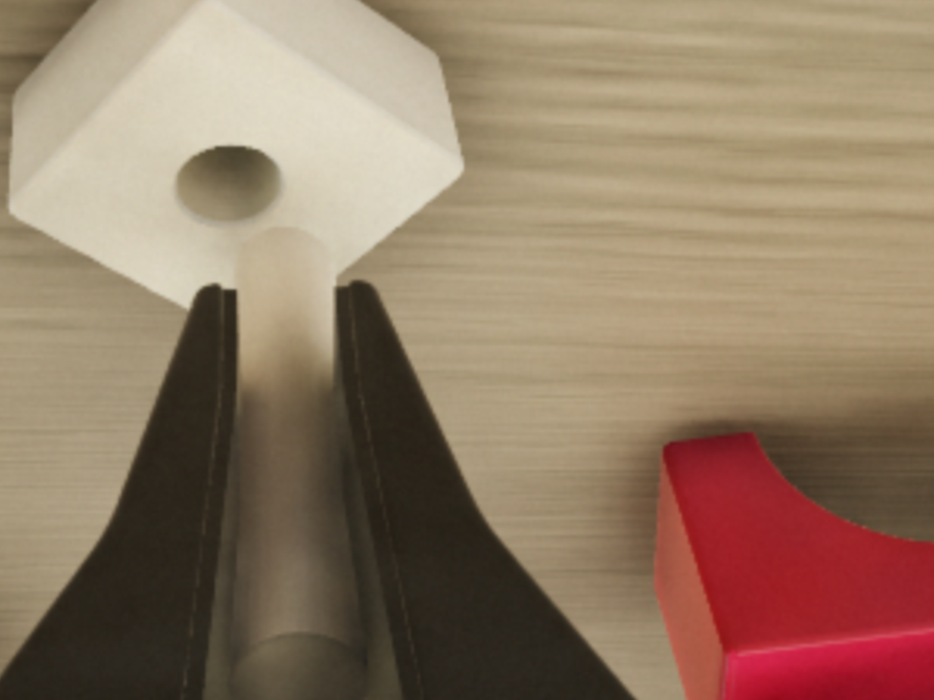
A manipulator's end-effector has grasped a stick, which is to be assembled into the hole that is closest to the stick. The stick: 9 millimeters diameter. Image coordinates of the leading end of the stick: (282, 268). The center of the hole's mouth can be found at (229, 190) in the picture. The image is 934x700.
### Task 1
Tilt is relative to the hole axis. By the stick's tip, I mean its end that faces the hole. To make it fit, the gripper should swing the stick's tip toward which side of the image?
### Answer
Left

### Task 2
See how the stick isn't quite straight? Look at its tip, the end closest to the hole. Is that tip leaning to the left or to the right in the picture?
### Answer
Right

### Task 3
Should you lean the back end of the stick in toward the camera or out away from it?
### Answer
away

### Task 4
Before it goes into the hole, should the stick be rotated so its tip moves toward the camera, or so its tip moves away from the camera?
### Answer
It should be rotated so its tip moves toward the camera.

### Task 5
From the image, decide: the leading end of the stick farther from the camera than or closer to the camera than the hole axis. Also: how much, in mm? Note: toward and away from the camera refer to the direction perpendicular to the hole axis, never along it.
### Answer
farther, 5 mm

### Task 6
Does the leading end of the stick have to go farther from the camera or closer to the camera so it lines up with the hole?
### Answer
closer
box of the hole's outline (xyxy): [174, 149, 282, 229]
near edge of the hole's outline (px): (224, 148)
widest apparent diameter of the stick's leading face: 103 px
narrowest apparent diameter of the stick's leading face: 86 px
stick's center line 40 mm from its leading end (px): (295, 589)
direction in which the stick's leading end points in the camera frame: [0.00, -0.52, 0.85]
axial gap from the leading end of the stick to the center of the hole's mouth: 6 mm
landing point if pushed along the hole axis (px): (277, 223)
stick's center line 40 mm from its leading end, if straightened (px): (327, 669)
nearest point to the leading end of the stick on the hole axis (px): (233, 235)
